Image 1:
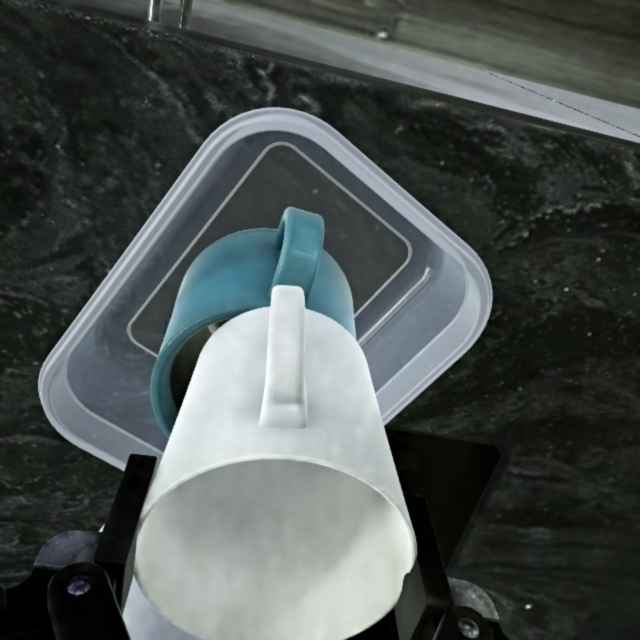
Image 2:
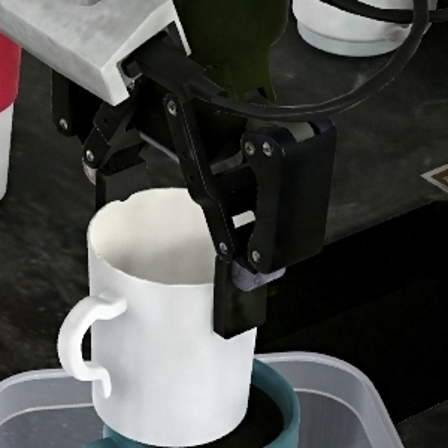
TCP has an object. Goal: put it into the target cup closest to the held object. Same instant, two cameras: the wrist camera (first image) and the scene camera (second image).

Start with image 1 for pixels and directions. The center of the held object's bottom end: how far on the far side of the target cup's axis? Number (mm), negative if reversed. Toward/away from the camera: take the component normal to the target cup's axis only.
-10.4

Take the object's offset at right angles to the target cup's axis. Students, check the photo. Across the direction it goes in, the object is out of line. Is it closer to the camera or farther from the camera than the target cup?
Closer

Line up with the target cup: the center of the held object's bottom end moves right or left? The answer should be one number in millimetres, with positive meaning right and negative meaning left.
-9.2

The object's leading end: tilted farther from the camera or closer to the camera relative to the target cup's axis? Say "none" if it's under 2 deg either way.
none
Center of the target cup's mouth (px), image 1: (257, 400)
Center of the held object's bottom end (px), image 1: (282, 382)
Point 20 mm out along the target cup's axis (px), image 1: (253, 434)
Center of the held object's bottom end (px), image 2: (169, 399)
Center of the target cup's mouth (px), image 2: (202, 401)
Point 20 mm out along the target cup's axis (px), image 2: (205, 363)
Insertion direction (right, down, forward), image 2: [0.00, 0.86, 0.51]
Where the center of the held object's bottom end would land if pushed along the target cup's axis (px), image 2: (169, 401)
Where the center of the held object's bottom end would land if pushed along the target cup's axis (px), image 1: (282, 380)
